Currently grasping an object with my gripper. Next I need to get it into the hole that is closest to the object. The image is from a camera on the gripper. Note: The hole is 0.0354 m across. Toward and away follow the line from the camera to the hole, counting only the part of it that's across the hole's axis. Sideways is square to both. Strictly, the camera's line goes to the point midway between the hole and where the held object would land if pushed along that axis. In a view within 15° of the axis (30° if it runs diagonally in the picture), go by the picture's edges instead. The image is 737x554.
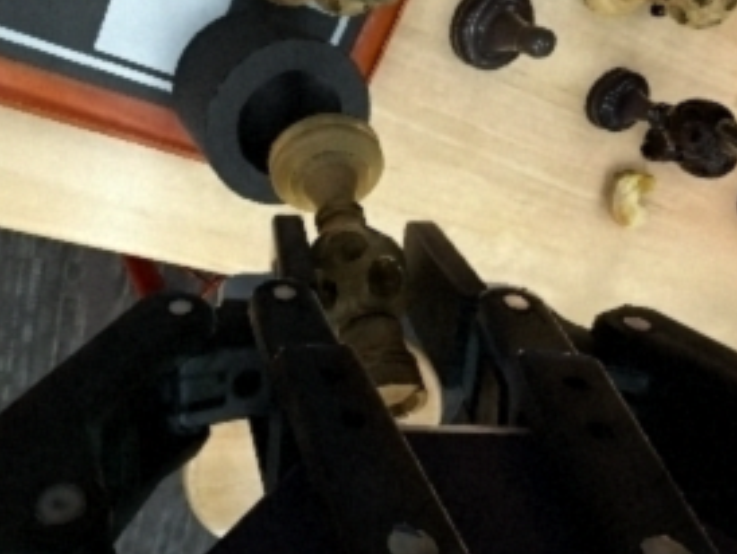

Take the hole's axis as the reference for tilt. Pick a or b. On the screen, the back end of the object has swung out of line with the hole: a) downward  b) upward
a
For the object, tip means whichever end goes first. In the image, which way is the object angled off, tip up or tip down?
Tip up
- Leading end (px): [323, 153]
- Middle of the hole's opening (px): [290, 125]
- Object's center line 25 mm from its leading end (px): [340, 219]
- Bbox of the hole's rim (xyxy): [237, 70, 341, 177]
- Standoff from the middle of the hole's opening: 24.9 mm
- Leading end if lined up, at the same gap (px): [324, 154]
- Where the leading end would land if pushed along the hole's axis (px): [289, 124]
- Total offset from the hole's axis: 0.7 mm
